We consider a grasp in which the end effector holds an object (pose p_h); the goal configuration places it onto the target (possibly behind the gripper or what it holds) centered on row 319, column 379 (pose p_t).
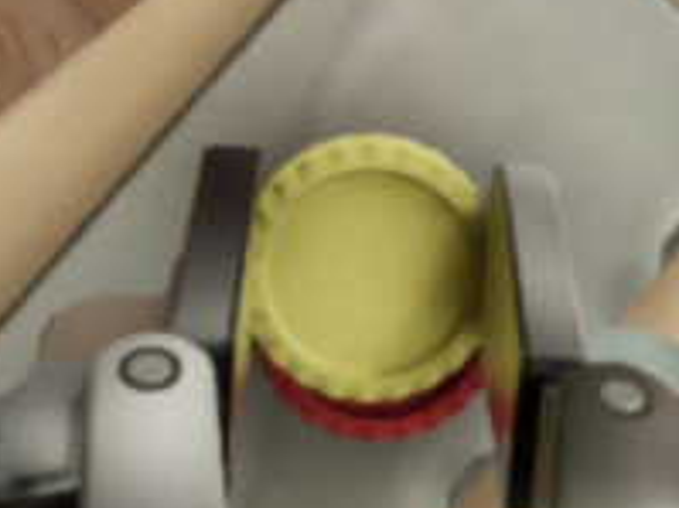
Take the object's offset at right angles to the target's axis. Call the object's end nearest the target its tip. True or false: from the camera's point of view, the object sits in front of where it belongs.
True
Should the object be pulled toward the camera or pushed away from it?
pushed
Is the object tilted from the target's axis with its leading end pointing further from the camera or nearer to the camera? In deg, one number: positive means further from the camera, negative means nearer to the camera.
0
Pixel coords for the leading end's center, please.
x=368, y=259
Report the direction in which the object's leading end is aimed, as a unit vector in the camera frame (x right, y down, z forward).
[-0.02, -0.07, 1.00]
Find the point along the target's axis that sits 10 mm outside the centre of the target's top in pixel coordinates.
x=382, y=349
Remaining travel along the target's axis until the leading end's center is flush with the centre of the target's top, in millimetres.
0.3 mm
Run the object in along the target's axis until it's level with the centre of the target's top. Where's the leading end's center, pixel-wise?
x=368, y=258
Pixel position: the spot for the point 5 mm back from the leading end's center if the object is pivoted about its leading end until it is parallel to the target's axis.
x=370, y=271
